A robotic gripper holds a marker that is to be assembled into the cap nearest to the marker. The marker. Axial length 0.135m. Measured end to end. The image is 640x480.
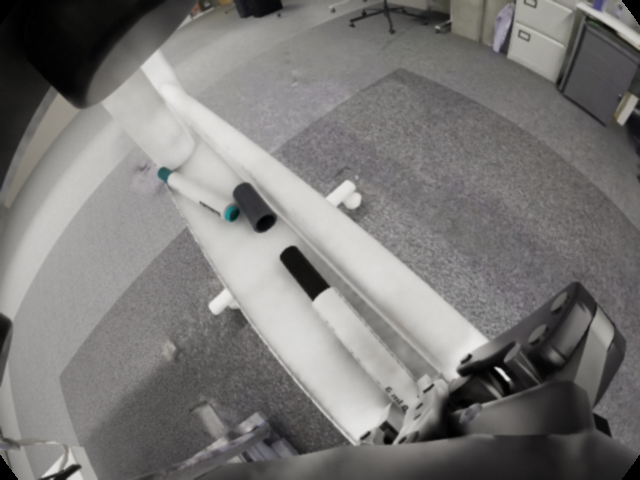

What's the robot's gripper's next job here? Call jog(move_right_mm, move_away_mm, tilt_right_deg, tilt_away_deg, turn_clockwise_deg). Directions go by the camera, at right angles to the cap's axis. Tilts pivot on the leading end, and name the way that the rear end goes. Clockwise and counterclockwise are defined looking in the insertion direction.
jog(-0.1, 1.7, -1, 0, 0)
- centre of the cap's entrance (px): [265, 222]
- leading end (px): [288, 253]
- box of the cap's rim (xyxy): [255, 214, 274, 230]
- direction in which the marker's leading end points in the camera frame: [-0.60, -0.65, 0.46]
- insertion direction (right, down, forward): [-0.58, -0.67, 0.46]
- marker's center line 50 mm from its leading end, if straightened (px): [334, 312]
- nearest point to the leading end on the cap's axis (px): [288, 254]
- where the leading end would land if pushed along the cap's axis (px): [264, 221]
